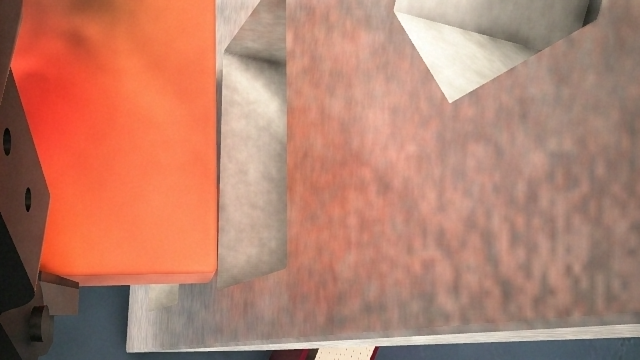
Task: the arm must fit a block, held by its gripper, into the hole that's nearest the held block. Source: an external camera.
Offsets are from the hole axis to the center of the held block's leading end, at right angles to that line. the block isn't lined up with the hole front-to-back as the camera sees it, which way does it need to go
forward, toward the camera

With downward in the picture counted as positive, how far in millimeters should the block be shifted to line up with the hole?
-2 mm

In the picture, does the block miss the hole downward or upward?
It misses downward in the picture.

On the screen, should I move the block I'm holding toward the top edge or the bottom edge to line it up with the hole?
top

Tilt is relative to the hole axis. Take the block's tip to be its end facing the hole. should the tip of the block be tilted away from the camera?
yes

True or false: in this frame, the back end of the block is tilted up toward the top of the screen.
False

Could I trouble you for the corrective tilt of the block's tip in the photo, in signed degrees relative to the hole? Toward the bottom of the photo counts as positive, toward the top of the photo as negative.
+7°

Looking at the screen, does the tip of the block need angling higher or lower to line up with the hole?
Lower
